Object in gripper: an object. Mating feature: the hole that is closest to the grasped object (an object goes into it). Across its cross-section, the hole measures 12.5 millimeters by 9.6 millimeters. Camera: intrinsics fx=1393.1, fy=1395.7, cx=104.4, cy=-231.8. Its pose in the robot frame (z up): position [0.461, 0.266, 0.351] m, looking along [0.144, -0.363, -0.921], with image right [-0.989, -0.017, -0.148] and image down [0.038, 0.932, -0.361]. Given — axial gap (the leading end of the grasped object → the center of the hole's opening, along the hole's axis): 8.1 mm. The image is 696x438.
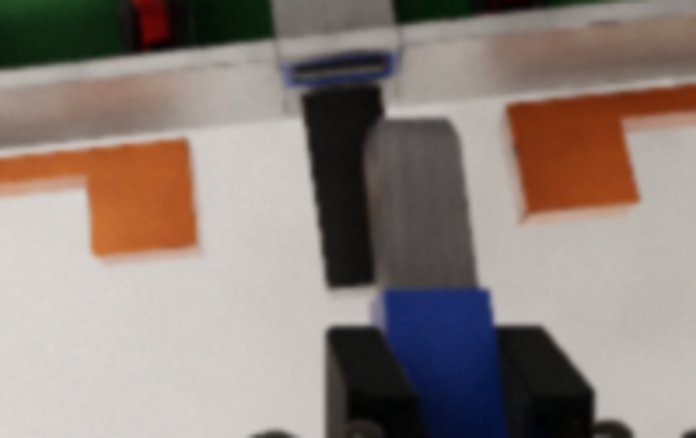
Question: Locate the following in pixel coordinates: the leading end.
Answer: (408, 123)

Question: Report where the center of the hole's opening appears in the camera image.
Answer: (340, 70)

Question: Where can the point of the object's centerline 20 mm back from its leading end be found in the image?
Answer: (424, 271)

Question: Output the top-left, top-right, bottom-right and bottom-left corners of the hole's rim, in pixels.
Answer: (293, 66), (387, 56), (385, 74), (296, 84)

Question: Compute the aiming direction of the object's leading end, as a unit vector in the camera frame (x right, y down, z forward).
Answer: [-0.01, -0.88, 0.48]

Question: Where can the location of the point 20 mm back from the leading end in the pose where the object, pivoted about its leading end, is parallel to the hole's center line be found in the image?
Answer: (432, 272)

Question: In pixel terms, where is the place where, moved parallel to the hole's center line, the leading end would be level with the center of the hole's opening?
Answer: (399, 67)

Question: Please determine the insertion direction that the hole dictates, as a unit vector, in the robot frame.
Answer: [0.10, -0.99, -0.09]

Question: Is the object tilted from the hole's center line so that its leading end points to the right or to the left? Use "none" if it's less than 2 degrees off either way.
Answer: right

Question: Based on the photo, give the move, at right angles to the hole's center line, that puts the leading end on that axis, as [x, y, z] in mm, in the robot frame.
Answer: [8.4, 0.7, 1.6]

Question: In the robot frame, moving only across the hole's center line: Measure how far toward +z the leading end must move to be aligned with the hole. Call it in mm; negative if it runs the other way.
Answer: 1.6

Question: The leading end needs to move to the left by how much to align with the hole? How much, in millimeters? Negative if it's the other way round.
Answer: 8.3

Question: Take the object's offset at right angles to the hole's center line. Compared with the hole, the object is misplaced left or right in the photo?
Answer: Right

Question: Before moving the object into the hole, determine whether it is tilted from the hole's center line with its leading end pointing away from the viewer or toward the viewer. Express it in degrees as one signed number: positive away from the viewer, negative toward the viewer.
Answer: 2

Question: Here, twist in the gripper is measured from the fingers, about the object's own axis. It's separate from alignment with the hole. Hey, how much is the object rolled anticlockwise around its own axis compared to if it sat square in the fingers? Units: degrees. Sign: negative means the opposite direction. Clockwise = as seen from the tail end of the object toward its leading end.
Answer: 0
